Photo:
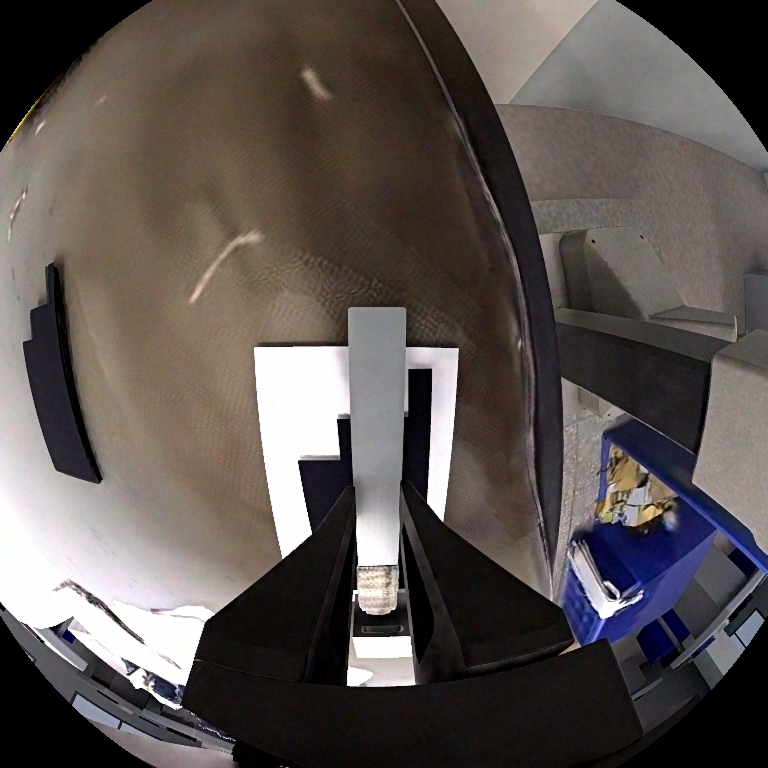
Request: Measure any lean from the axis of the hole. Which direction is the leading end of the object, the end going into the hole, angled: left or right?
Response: left
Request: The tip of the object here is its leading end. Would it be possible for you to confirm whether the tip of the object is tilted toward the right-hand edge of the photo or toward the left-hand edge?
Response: It is tilted toward the left-hand edge.
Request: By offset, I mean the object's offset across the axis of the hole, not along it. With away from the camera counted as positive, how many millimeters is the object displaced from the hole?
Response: 1.8 mm
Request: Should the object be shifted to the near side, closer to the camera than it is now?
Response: Yes
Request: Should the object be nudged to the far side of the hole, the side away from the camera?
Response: No
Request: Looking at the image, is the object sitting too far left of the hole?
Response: Yes
